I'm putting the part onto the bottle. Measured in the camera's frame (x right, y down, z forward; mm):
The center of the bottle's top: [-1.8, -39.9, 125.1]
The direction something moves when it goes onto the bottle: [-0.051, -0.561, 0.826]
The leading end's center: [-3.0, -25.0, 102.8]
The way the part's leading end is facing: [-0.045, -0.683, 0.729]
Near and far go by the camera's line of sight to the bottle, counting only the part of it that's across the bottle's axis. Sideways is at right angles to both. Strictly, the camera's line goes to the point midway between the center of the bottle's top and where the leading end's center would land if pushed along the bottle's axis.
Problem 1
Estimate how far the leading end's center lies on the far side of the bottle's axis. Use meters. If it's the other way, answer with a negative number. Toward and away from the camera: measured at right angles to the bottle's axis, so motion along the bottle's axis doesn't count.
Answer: -0.0004

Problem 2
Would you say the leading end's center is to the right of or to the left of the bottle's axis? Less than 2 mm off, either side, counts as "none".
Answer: left

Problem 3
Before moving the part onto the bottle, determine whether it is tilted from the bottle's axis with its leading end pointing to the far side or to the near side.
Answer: near side

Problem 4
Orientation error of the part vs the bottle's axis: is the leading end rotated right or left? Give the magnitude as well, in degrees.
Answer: 1° right
